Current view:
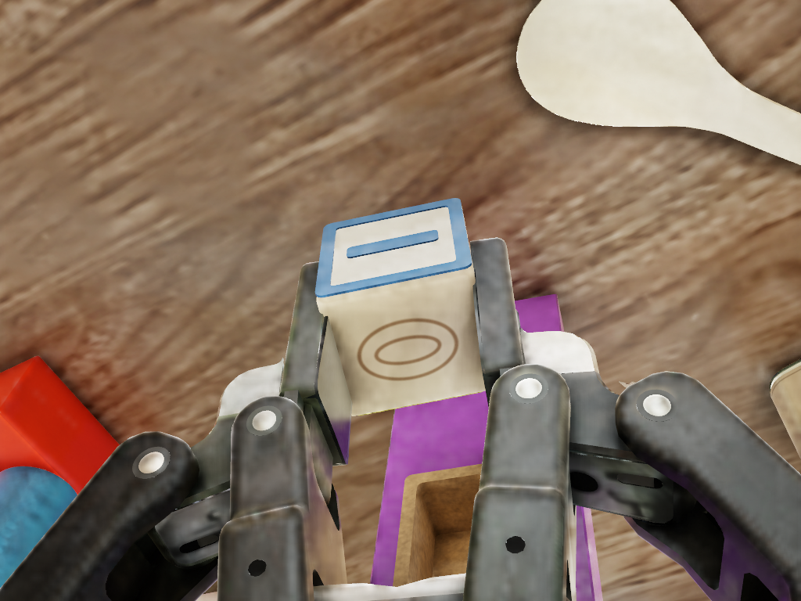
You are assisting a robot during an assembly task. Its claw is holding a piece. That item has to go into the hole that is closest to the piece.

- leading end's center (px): (417, 364)
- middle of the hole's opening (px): (479, 524)
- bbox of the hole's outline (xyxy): [406, 464, 552, 590]
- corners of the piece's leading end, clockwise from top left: (353, 337), (478, 314), (493, 397), (349, 421)
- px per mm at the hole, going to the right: 4.5
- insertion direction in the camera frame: [0.26, 0.82, 0.51]
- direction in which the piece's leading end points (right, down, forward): [0.20, 0.84, 0.51]
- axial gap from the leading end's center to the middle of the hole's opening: 35 mm
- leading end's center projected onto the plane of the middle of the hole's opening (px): (454, 482)
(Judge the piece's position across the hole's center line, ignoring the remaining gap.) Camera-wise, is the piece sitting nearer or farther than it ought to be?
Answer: farther
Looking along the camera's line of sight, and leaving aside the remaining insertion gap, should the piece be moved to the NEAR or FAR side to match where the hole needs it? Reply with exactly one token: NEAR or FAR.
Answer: NEAR
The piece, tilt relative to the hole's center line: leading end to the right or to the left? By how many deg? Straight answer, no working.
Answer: 3° left
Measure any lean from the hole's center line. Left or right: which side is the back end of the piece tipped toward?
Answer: Right
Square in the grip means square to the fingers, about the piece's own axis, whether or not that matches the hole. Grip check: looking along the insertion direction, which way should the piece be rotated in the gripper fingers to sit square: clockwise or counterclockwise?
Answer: Clockwise
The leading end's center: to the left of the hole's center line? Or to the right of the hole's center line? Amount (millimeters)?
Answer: 3 mm left
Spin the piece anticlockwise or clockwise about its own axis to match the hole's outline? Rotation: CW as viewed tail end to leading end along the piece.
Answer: clockwise
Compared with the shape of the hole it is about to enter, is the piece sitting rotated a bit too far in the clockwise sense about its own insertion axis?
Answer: No
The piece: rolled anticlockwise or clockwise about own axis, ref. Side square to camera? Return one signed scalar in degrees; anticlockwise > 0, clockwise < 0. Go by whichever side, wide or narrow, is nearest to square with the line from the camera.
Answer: -6
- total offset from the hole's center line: 15 mm
